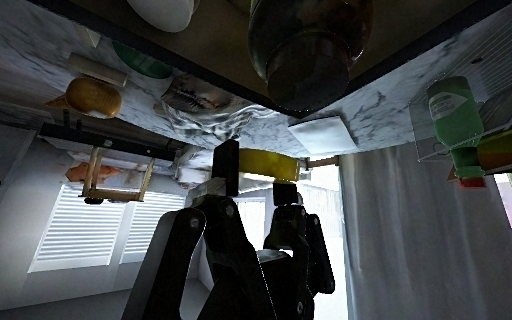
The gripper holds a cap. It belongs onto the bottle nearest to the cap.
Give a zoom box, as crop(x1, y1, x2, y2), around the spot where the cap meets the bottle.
crop(160, 10, 400, 250)
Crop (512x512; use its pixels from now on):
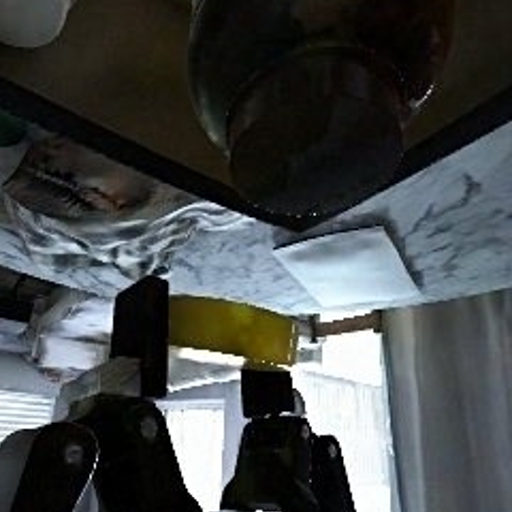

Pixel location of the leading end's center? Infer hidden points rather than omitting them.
[219, 317]

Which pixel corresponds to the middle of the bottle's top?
[310, 170]

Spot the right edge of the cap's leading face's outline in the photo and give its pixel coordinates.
[299, 329]

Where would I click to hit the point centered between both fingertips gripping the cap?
[209, 300]

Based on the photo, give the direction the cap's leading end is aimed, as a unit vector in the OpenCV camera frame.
[0.17, -0.97, 0.19]

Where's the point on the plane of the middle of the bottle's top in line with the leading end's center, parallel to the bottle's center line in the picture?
[224, 224]

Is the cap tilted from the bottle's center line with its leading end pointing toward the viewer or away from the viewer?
Toward

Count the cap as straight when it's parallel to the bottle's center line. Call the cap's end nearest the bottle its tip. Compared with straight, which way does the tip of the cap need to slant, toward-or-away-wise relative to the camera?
Away from the camera

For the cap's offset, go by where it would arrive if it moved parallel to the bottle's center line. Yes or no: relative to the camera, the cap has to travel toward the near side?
Yes

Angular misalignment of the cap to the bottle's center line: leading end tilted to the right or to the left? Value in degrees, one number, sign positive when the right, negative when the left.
7
